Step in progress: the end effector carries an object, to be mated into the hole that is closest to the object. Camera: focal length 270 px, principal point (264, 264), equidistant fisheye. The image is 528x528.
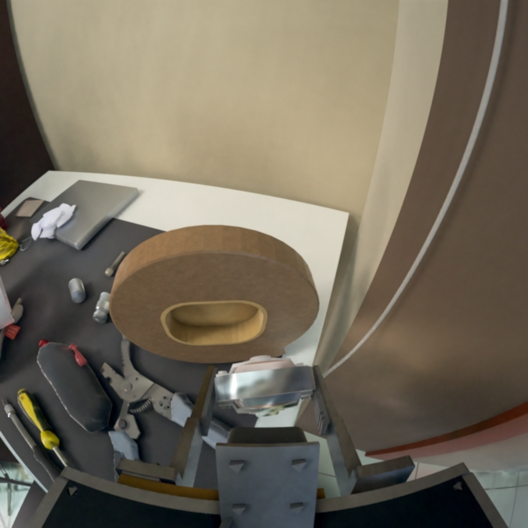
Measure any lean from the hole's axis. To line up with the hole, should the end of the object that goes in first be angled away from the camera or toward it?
away

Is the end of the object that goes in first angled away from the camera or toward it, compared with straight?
toward

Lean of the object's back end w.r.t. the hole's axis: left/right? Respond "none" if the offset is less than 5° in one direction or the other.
none

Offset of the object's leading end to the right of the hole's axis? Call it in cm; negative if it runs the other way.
2.82

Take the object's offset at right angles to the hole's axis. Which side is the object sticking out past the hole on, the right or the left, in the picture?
right

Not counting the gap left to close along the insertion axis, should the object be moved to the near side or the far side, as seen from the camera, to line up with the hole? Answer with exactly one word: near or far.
near
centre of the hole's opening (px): (214, 325)
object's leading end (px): (260, 357)
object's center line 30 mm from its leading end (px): (266, 403)
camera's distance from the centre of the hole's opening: 18.3 cm
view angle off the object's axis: 79.9°
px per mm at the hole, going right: 1.5
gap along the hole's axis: 2.35 cm
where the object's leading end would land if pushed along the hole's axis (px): (256, 326)
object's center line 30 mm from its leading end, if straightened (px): (266, 402)
